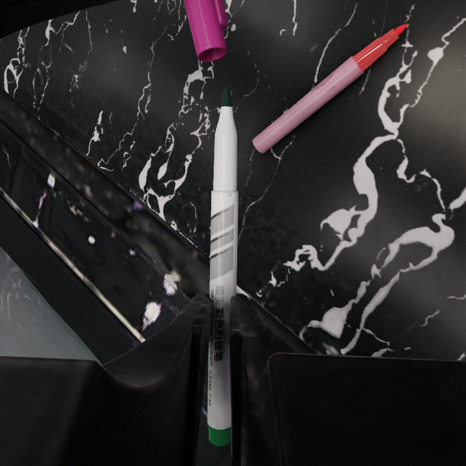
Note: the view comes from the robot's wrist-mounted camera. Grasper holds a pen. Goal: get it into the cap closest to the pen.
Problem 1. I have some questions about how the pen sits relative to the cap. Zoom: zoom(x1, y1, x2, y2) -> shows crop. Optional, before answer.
zoom(130, 40, 290, 200)
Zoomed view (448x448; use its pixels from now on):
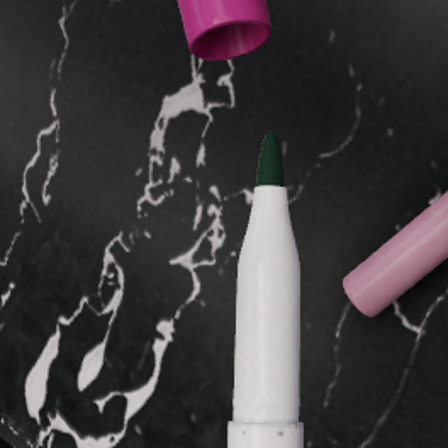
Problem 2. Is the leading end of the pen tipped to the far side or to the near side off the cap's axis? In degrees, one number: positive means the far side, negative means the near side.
-7
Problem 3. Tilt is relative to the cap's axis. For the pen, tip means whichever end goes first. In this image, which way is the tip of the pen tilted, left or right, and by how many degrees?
Right, 15 degrees
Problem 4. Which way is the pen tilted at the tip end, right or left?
Right
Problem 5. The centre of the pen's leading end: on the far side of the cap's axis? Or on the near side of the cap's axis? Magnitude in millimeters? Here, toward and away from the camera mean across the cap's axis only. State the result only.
2 mm to the near side
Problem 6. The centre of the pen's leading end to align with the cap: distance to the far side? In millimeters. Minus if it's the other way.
2
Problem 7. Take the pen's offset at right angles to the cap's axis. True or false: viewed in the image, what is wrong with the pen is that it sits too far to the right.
True
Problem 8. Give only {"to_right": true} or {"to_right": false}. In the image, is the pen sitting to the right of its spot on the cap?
{"to_right": true}
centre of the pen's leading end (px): (271, 131)
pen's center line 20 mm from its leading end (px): (268, 295)
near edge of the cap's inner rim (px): (227, 24)
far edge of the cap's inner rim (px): (234, 56)
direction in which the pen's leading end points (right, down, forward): [0.02, -0.99, -0.16]
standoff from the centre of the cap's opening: 13 mm
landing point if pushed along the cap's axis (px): (248, 28)
